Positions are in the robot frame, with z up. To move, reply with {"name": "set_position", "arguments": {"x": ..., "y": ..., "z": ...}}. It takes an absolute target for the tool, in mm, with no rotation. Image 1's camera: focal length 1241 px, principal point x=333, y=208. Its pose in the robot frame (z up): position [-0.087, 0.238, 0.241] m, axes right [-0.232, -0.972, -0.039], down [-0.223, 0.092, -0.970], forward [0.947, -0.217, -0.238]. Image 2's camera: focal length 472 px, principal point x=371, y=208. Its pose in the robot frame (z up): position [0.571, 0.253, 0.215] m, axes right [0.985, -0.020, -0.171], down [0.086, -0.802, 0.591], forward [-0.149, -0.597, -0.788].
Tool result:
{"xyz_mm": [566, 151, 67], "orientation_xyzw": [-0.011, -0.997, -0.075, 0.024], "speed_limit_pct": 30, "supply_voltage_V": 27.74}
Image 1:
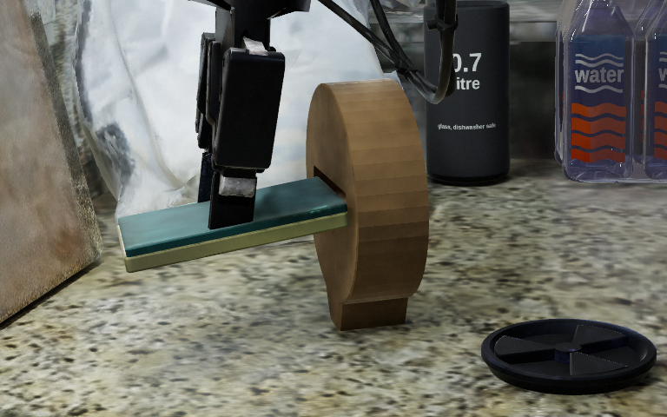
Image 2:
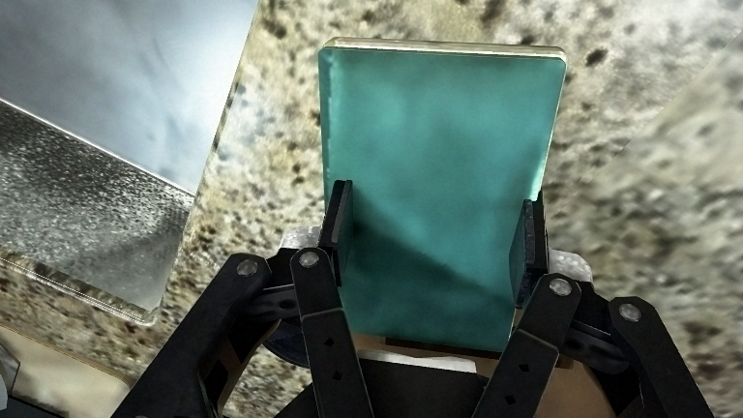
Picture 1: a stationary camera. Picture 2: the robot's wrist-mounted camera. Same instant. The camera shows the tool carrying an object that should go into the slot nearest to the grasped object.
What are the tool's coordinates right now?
[566, 151, 67]
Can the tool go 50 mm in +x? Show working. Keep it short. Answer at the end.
Now at [566, 151, 67]
Move by [50, 0, 0]
x: 566 + 50 = 616
y: 151 + 0 = 151
z: 67 + 0 = 67
=> {"name": "set_position", "arguments": {"x": 616, "y": 151, "z": 67}}
